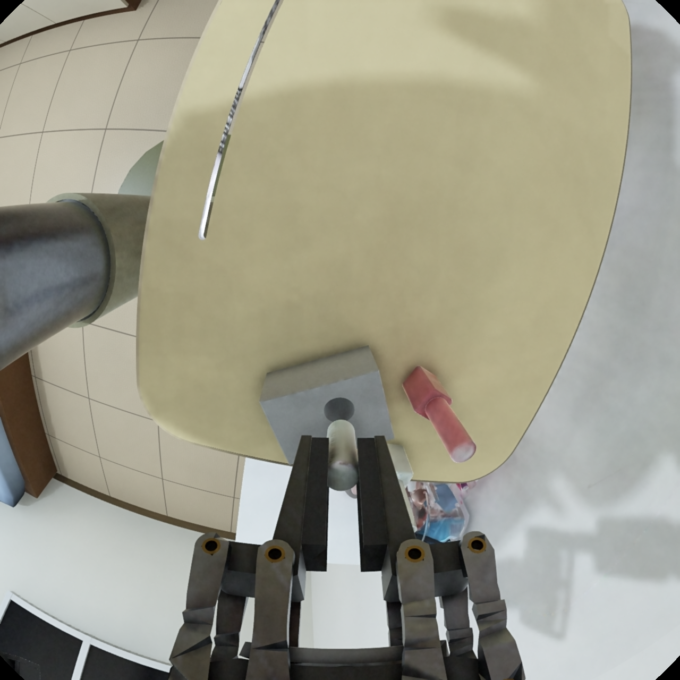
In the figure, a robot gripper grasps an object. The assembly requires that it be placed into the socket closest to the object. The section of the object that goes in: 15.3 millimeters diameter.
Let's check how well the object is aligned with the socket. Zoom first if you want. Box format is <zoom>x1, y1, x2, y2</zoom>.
<zoom>260, 350, 430, 520</zoom>
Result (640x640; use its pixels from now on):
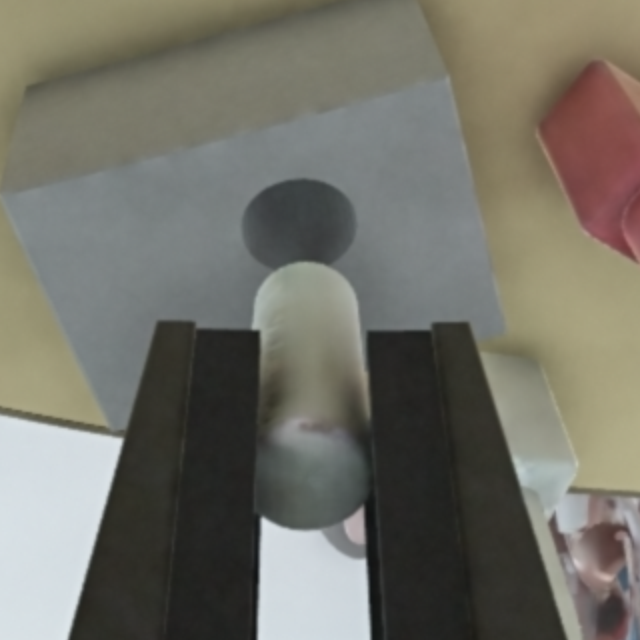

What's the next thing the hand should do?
Tilt the object's back end 14° to the far side, pivoting on its leading end. Then push it straight in.

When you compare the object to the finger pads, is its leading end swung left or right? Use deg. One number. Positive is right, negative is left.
-1
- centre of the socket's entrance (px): (299, 227)
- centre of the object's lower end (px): (306, 305)
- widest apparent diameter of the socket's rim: 117 px
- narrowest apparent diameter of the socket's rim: 94 px
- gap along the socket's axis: 19.4 mm
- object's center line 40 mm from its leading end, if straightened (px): (334, 506)
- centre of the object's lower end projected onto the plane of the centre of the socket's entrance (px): (295, 230)
